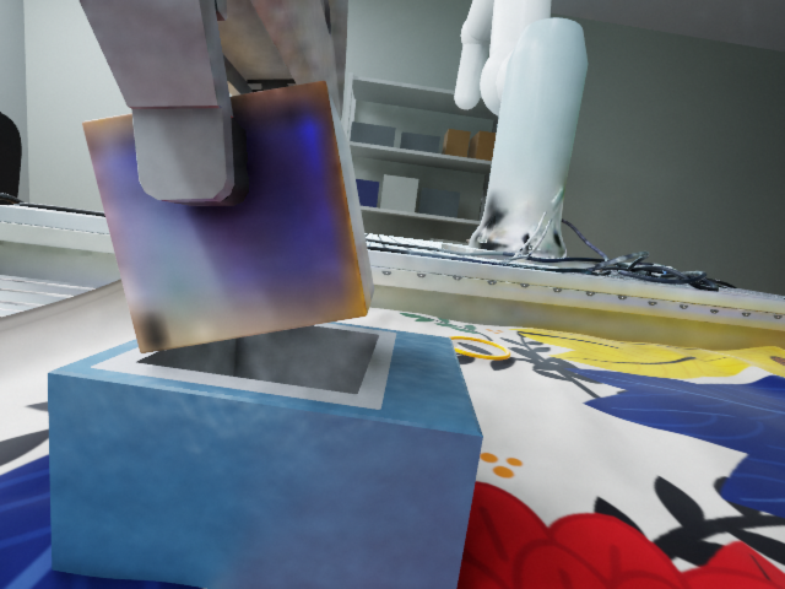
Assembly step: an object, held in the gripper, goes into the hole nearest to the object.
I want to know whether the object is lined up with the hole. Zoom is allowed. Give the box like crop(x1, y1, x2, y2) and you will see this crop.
crop(0, 30, 490, 520)
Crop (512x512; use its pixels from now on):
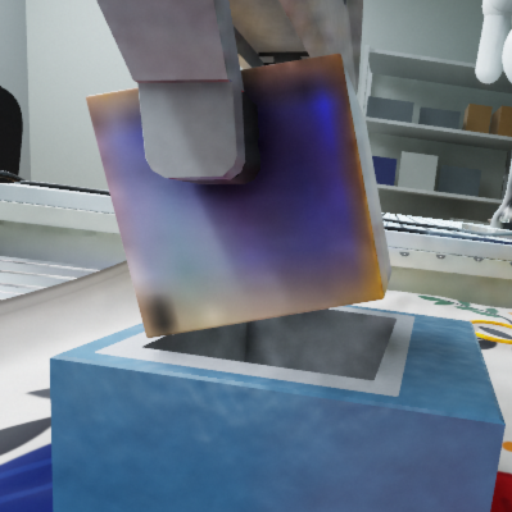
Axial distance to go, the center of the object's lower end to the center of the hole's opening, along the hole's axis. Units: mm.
10.6 mm
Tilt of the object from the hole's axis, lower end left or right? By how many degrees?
Right, 15.4°
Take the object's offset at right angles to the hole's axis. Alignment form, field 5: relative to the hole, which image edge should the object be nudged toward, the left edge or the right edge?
Right edge
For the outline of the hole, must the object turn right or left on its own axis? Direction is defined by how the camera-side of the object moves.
Left
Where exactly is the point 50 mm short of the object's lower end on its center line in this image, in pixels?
[263, 136]
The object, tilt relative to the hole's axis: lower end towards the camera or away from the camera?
Towards
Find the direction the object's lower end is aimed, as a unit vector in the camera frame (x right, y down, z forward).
[0.16, 0.98, 0.12]
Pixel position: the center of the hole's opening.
[296, 329]
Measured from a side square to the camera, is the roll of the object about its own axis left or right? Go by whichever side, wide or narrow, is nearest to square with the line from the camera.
Left
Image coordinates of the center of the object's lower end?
[297, 298]
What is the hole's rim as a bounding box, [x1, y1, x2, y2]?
[140, 298, 397, 380]
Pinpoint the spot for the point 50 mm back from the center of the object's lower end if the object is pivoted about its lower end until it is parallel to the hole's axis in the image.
[310, 134]
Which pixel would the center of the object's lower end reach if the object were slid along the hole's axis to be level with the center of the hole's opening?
[294, 330]
